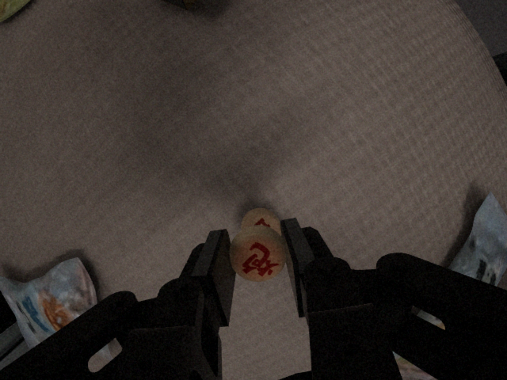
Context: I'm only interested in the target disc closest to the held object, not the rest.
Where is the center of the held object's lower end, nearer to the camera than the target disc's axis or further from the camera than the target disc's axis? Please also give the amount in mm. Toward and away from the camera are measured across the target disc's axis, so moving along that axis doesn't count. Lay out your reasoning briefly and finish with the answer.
Leading end at [257, 248], target disc at [261, 233]
Gap along the axis ≈ 35.6 mm
Pushed straight on, it lands at [257, 225]
Its miss has a component of 7.7 px nearer to the camera
Scale that way ≈ 1.62 px/mm
Offset = 7.7 / 1.62 = 4.8 mm
Answer: Nearer, 4.8 mm
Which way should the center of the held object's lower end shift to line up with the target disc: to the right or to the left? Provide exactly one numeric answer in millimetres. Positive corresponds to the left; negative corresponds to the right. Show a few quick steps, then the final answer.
Leading end at [257, 248], target disc at [261, 233]
Gap along the axis ≈ 35.6 mm
Pushed straight on, it lands at [257, 225]
Its miss has a component of 3.7 px to the left
Scale that way ≈ 1.7 px/mm
Offset = 3.7 / 1.7 = 2.2 mm
Answer: -2.2
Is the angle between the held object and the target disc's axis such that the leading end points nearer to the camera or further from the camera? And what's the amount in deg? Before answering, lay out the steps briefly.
If it were straight, the held object would be seen about 22° from end-on
It's seen about 27° from end-on
Its tail end leans 27 - 22 = 5° further from the camera, so its leading end points nearer to the camera
Answer: Nearer, 5°
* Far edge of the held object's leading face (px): [258, 270]
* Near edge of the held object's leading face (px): [257, 223]
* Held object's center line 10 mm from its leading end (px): [258, 259]
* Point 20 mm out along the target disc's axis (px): [262, 245]
